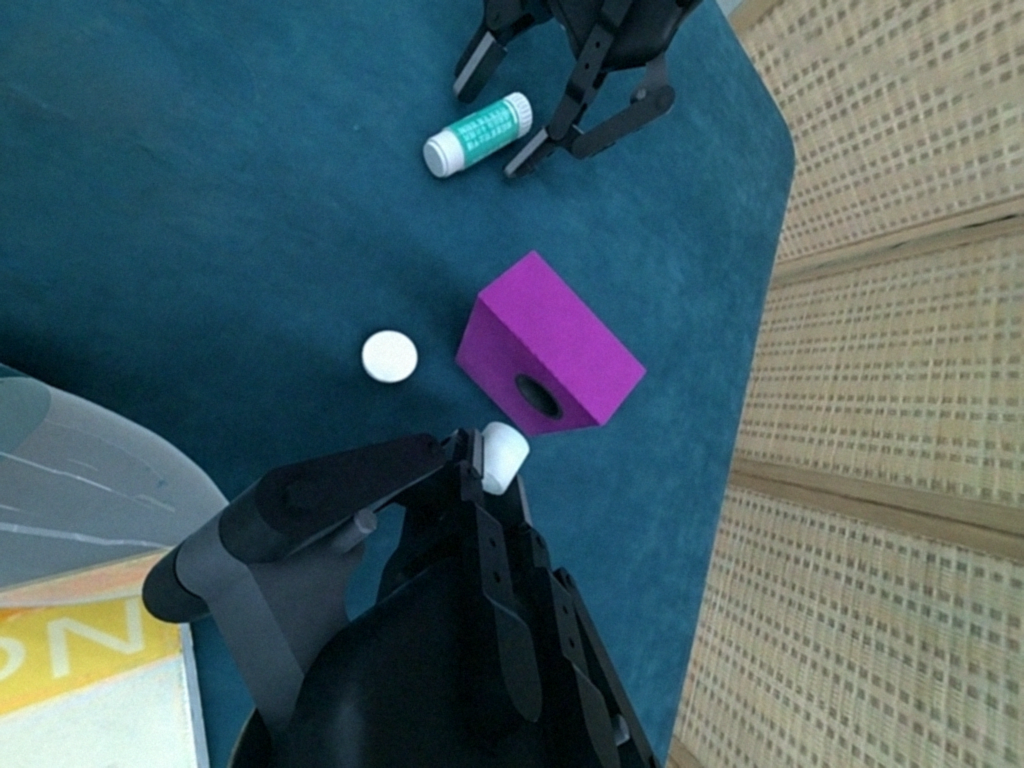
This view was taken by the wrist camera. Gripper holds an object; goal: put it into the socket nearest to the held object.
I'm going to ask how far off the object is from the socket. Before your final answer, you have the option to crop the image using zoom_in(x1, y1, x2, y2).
zoom_in(450, 340, 630, 520)
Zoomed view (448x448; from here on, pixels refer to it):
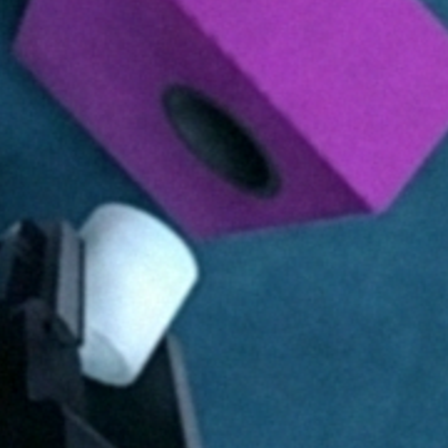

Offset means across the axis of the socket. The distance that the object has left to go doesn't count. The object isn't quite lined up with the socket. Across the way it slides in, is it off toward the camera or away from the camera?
away

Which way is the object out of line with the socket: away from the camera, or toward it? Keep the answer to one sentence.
It is out of line away from the camera.

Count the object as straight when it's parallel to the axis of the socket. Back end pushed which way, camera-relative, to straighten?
Away from the camera.

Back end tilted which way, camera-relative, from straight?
Toward the camera.

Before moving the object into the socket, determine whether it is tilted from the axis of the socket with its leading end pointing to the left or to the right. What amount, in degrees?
left, 7 degrees

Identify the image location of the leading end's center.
x=143, y=246

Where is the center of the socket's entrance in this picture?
x=218, y=142

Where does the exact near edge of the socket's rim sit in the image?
x=235, y=123

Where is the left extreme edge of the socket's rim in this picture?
x=172, y=100

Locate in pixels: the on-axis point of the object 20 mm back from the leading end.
x=90, y=323

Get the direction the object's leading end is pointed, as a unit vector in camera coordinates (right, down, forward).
[0.50, -0.64, 0.59]

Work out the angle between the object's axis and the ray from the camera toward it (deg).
63 degrees

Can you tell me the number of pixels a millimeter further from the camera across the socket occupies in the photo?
1.8

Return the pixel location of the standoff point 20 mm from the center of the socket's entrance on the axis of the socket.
x=153, y=211

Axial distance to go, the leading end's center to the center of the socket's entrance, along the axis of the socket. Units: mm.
23.7 mm

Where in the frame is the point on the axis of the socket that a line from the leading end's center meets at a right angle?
x=141, y=225

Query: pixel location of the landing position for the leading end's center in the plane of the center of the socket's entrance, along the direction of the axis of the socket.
x=216, y=168

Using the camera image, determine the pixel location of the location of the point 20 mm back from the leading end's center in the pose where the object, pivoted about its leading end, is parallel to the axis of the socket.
x=76, y=319

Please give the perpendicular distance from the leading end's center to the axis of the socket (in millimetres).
12.4 mm
